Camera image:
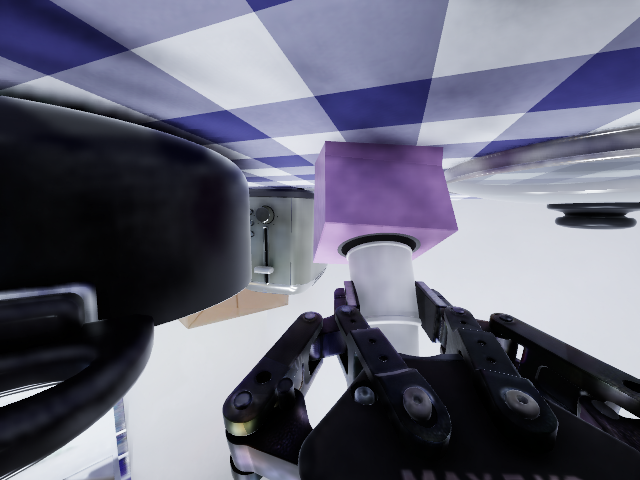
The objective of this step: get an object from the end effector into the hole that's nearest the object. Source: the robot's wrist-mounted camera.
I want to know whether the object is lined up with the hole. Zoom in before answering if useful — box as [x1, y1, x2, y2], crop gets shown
[300, 180, 470, 350]
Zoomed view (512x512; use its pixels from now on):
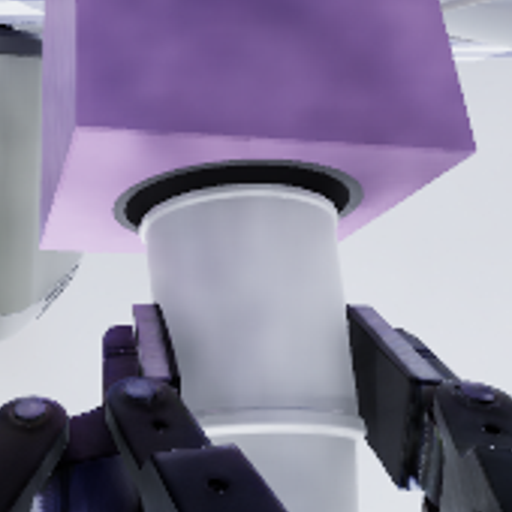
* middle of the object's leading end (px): (236, 223)
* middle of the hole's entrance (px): (233, 208)
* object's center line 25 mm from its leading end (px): (247, 326)
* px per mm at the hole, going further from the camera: 1.5
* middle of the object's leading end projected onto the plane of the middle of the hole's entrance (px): (235, 212)
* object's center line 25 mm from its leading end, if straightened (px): (246, 328)
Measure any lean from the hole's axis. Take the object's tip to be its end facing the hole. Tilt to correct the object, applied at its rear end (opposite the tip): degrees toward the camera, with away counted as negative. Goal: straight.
-3°
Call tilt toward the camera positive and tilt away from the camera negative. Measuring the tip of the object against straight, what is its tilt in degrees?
-3°
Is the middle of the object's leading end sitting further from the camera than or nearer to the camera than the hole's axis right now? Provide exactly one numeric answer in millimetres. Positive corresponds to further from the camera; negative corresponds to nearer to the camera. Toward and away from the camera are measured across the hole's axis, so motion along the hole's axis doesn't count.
3.0
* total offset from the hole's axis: 3.0 mm
